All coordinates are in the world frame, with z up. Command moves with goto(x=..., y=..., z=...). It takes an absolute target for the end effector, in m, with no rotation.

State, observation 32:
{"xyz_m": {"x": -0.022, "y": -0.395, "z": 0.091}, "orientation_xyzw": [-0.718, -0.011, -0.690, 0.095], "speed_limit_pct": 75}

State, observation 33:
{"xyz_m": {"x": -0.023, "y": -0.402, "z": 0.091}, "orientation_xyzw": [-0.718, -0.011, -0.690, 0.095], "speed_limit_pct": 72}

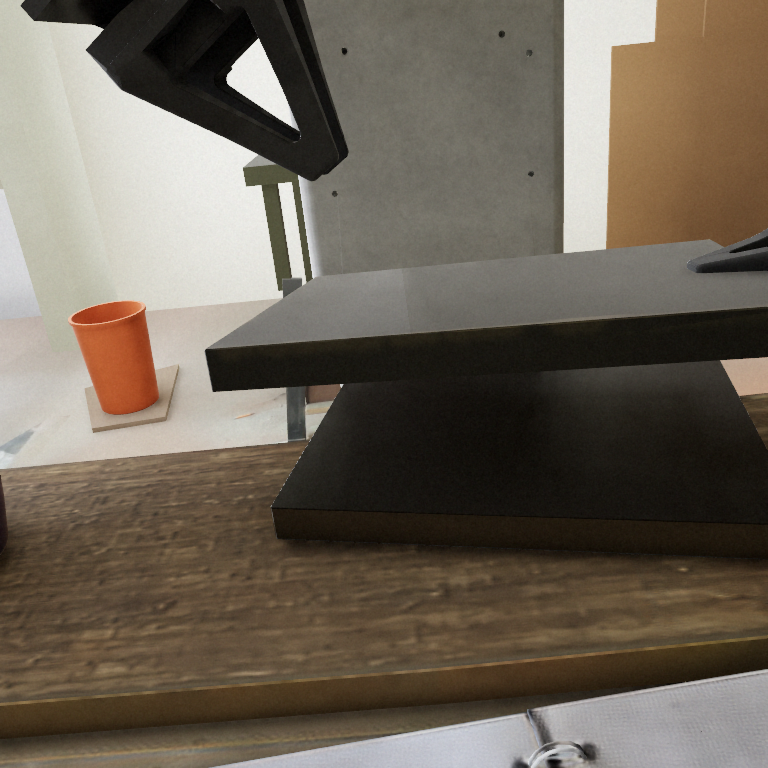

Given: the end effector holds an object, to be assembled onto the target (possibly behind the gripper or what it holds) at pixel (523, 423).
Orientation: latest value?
[-0.718, -0.011, -0.690, 0.095]
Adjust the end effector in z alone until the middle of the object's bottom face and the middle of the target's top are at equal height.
goto(x=-0.023, y=-0.402, z=0.044)
